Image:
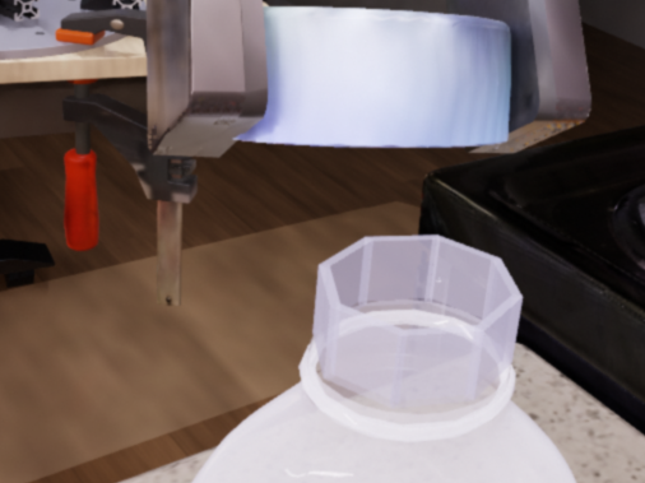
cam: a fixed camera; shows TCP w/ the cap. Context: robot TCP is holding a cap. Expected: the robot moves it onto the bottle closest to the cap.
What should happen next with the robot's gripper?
Tilt the cap's top 5° to the right and 19° toward the viewer, pivoting on its bottom. Shift the cap 8.9 mm to the right and 11.4 mm away from the viewer. Then slide it straight on.
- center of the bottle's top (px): x=420, y=280
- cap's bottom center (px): x=364, y=138
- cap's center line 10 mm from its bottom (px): x=367, y=51
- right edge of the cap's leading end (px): x=507, y=141
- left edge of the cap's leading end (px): x=214, y=134
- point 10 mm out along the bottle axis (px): x=429, y=215
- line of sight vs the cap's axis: 86°
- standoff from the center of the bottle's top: 24.8 mm
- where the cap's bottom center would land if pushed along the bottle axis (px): x=346, y=321
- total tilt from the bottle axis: 19°
